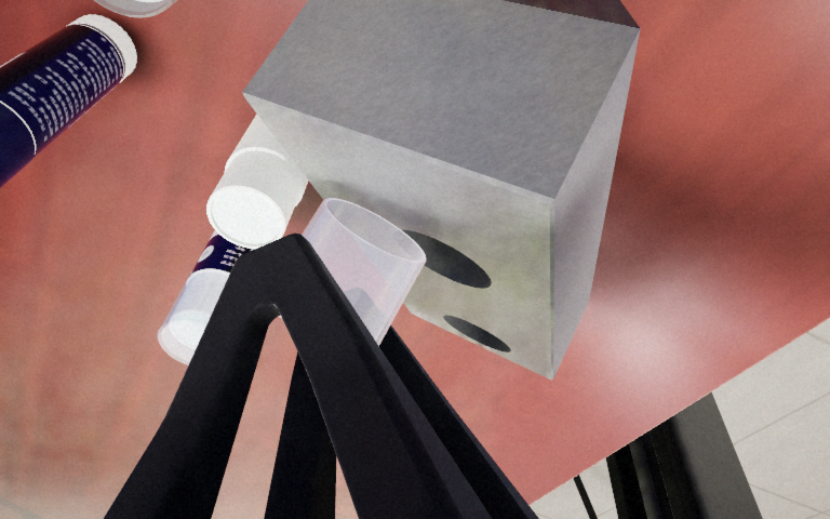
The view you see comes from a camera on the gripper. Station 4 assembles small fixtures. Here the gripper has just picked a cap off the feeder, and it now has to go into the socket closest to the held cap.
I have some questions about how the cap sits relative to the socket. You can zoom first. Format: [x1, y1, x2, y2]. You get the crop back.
[210, 20, 590, 400]
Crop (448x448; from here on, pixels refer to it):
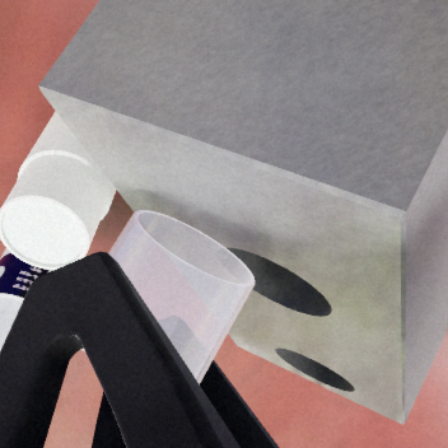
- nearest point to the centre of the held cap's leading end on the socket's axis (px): (261, 305)
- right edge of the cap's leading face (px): (254, 284)
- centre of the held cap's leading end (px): (194, 249)
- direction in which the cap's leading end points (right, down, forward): [0.47, -0.85, 0.24]
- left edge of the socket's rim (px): (217, 251)
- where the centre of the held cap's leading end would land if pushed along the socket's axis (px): (208, 225)

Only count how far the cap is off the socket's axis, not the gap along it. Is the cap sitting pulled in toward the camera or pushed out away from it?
Pulled in toward the camera, 12 mm.

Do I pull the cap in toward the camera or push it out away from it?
Push it out away from the camera, 12 mm.
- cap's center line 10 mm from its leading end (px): (166, 297)
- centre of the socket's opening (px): (273, 283)
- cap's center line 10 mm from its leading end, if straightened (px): (166, 297)

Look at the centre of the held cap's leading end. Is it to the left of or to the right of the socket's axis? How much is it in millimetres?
left, 16 mm

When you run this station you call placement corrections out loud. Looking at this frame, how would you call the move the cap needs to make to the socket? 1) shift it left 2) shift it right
2
